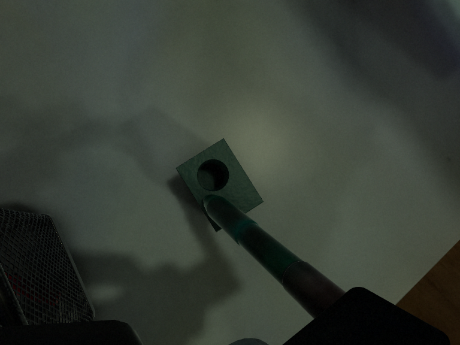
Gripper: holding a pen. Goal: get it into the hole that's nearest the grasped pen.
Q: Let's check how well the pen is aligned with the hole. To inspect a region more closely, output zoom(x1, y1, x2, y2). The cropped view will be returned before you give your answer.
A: zoom(130, 130, 270, 270)
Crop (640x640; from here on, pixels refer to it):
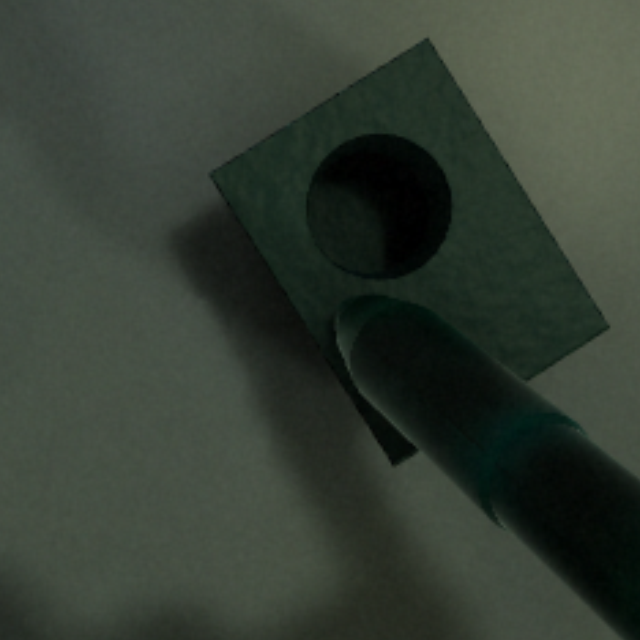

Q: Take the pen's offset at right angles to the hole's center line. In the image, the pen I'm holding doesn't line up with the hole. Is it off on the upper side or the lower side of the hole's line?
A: lower

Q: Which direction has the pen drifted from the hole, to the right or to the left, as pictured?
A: It has drifted to the left.

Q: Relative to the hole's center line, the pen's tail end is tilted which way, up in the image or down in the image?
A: Down

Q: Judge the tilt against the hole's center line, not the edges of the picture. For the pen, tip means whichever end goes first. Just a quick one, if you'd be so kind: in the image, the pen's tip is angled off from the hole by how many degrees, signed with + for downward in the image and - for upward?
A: -15.0°

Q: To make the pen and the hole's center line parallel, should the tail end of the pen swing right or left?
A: Left

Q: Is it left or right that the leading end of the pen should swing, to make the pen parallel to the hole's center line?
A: Right

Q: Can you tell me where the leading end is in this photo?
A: [350, 311]

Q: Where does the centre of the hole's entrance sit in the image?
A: [379, 206]

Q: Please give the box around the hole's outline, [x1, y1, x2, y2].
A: [306, 134, 451, 279]

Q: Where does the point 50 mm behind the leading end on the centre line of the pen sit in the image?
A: [587, 516]

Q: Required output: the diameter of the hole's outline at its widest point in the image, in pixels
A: 147 px

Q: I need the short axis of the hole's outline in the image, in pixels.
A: 145 px

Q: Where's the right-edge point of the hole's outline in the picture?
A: [452, 206]

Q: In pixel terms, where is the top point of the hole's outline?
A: [379, 133]

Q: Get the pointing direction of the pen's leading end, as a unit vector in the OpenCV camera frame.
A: [-0.40, -0.24, 0.89]

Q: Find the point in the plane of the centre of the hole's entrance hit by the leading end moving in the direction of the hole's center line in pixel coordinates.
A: [350, 310]
